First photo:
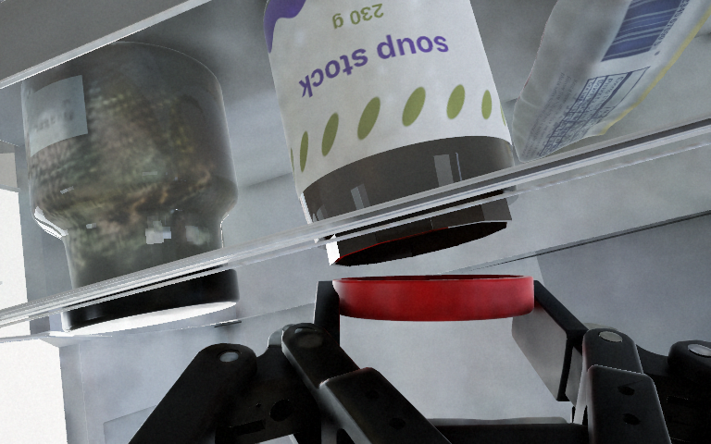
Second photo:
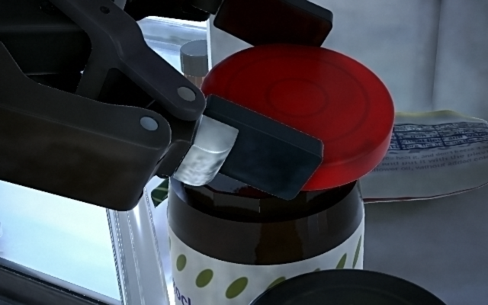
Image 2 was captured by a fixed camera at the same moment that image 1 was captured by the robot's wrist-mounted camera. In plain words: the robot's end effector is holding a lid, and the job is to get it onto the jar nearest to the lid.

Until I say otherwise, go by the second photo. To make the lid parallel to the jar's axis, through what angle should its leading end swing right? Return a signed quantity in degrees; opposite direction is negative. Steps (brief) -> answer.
Leading end at (293, 123)
10 mm back along its center line: (296, 99)
If it were straight, that would be at (293, 96)
The difference has a component of 3.0 px right
At about 3.1 px/mm, that's 3.0 / 3.1 = 1.0 mm
Its tail end leans asin(1.0 / 10) = 6° that way, so its leading end points left
Final answer: 6
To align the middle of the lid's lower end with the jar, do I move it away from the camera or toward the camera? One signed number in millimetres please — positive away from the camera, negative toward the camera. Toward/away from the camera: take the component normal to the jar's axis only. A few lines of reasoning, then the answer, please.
The second photo: leading end at (293, 123), jar at (263, 150)
The first photo: leading end at (429, 277), jar at (420, 246)
Let g be the gap along the axis, d the offset away from the second photo's camera, and s the offset to the right in the second photo
s ≈ 10.3 mm
In the second photo it looks 8.8 mm out along the axis: 0.86 g + 0.52 d - 0.01 s = 8.8
In the first photo it looks 0.7 mm across the axis (right is positive): 0.99 d - 0.1 s = 0.7
Solving: g = 9.3 mm, d = 1.7 mm
Final answer: -1.7
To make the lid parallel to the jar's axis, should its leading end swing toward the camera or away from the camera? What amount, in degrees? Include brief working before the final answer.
Leading end at (293, 123)
10 mm back along its center line: (296, 99)
If it were straight, that would be at (293, 96)
The difference has a component of 2.6 px toward the camera
At about 1.44 px/mm, that's 2.6 / 1.44 = 1.8 mm
Its tail end leans asin(1.8 / 10) = 10° that way, so its leading end points away from the camera
Final answer: Toward, 10°
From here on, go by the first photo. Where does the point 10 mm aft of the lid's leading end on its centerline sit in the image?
(430, 307)
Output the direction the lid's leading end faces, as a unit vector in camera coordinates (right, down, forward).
[-0.02, -1.00, 0.09]
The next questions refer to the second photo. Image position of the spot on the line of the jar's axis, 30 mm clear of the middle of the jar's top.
(260, 69)
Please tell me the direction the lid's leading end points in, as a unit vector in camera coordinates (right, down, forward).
[-0.06, 0.74, 0.67]
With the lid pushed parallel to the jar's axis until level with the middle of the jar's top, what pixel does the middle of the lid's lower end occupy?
(294, 147)
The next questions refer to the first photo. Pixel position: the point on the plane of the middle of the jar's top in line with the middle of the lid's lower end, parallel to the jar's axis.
(423, 249)
